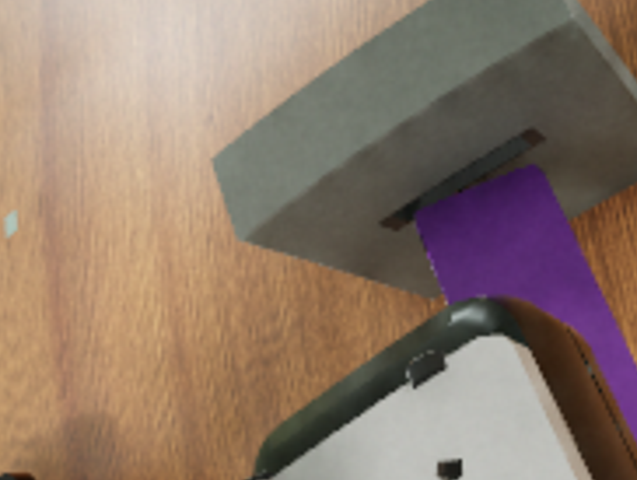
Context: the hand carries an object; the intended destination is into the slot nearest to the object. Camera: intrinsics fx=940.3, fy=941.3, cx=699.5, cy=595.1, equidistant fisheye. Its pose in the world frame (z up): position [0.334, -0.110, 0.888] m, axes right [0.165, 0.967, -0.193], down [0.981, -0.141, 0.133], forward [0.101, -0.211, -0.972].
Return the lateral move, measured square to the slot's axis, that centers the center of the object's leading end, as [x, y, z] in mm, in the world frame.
[0.6, -2.2, 0.7]
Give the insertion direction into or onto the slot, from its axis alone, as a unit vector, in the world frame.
[-0.96, -0.27, 0.00]
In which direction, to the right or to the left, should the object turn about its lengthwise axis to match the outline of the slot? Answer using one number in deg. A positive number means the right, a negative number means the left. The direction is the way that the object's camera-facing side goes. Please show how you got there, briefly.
Across its leading end, its midline runs from (414, 213) to (535, 163)
Matched to the slot, that would run from (422, 222) to (529, 153)
So it's rolled about 20° to the right
=> -20
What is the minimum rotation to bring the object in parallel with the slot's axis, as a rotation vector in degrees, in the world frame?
[-2, 6, -2]
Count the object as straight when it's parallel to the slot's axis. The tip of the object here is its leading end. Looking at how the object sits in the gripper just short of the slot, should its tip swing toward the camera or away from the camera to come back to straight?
Its tip should swing 7° toward the camera.
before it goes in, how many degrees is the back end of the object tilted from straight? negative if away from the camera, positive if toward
+7°
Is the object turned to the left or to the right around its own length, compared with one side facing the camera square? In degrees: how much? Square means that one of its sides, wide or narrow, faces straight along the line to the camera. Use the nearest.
Right, 4°
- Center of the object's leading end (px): (474, 187)
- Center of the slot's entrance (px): (460, 180)
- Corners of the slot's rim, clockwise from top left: (391, 216), (519, 136), (531, 146), (407, 223)
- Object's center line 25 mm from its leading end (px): (509, 266)
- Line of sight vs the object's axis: 57°
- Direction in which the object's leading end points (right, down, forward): [-0.42, -0.90, 0.08]
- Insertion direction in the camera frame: [-0.42, -0.91, -0.04]
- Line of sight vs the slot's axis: 63°
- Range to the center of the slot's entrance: 24.3 cm
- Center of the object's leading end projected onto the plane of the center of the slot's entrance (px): (469, 176)
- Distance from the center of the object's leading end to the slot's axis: 2.4 mm
